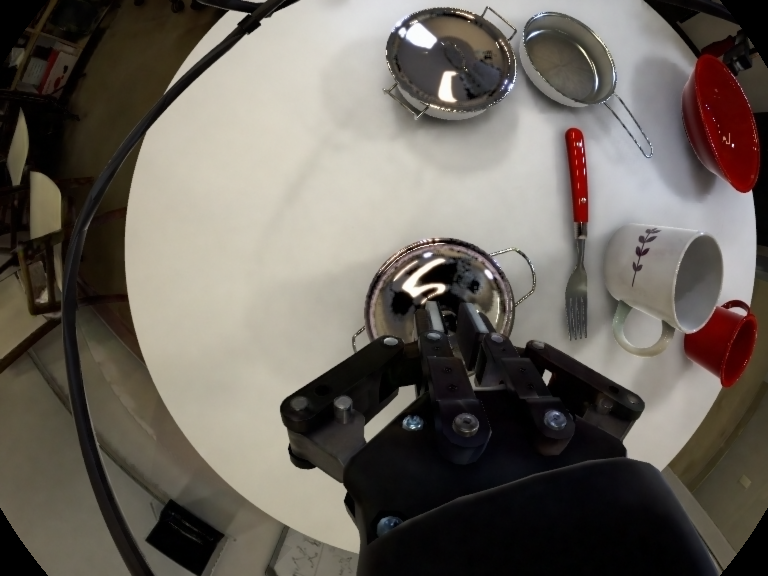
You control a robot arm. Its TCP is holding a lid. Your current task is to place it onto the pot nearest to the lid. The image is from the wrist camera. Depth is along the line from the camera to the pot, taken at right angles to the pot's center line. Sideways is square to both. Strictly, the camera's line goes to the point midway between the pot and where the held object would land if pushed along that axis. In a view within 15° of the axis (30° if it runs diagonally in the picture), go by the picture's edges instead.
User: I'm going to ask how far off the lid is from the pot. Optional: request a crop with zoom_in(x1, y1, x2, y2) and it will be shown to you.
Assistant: zoom_in(290, 160, 570, 440)
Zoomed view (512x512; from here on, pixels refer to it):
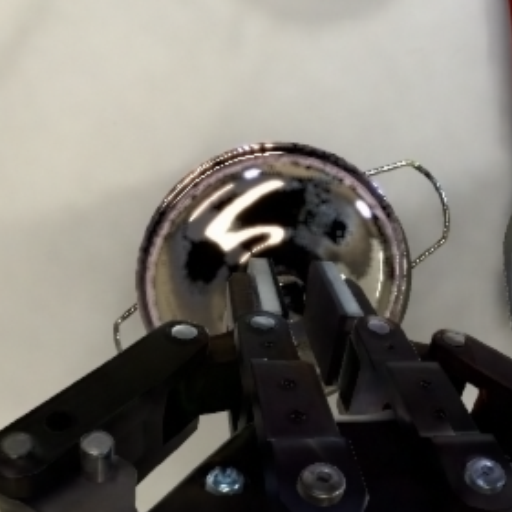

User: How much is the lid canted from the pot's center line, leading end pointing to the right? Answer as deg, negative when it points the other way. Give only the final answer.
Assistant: -2

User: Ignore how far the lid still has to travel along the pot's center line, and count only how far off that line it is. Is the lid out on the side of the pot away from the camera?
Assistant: No

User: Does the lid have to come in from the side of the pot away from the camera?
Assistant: No

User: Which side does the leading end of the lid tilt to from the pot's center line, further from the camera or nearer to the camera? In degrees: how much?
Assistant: 2 deg nearer

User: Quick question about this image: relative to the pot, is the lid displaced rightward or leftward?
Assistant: It's displaced leftward.

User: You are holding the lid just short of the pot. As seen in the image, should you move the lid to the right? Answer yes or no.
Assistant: Yes
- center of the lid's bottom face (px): [275, 282]
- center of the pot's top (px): [282, 290]
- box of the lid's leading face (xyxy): [135, 141, 406, 403]
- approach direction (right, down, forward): [0.06, -0.23, 0.97]
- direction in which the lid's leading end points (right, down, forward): [0.02, -0.24, 0.97]
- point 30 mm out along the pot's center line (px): [295, 322]
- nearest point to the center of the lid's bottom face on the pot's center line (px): [284, 294]
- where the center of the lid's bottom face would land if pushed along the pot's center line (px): [274, 279]
